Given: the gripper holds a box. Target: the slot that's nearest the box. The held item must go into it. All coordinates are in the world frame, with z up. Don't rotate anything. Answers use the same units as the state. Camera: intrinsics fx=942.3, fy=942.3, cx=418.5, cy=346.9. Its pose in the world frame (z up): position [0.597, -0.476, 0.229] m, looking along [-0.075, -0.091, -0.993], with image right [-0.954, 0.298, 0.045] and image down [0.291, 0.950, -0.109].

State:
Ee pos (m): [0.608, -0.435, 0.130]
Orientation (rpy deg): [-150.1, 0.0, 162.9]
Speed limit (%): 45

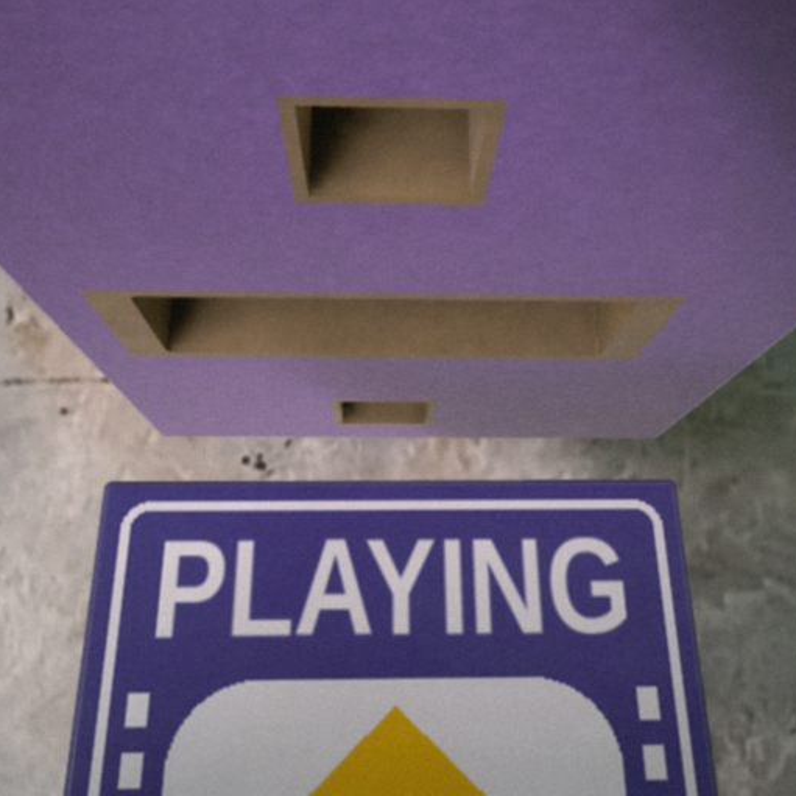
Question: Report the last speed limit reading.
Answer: 45%
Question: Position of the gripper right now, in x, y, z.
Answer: [0.608, -0.435, 0.130]
